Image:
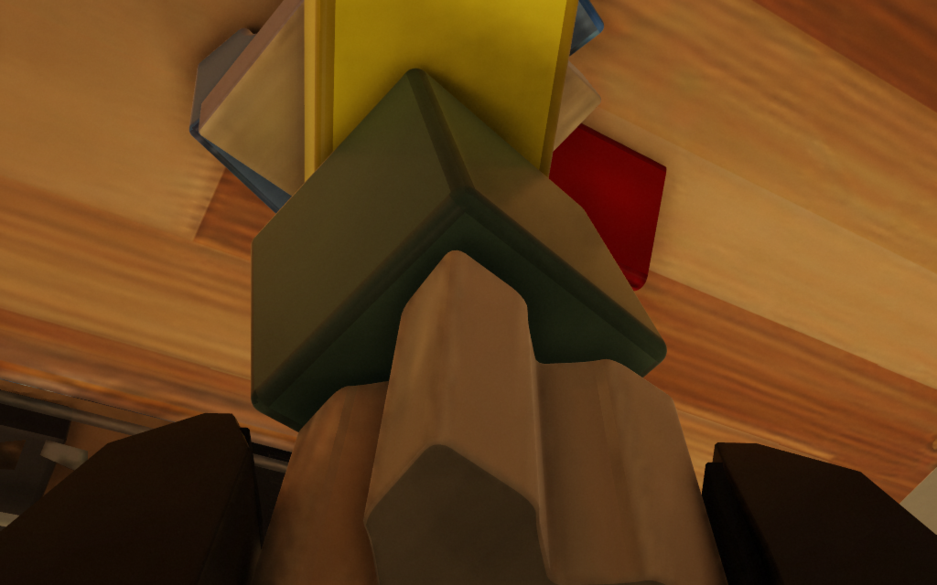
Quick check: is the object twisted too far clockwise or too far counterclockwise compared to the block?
counterclockwise
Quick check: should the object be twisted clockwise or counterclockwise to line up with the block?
clockwise
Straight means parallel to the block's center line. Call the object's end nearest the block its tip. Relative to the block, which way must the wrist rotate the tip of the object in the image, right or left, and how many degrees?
Left, 10.5 degrees
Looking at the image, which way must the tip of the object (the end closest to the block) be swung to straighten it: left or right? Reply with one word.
left
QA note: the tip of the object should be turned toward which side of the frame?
Left
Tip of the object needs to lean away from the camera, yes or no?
No
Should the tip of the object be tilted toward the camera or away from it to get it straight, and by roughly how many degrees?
Toward the camera, 9.1°
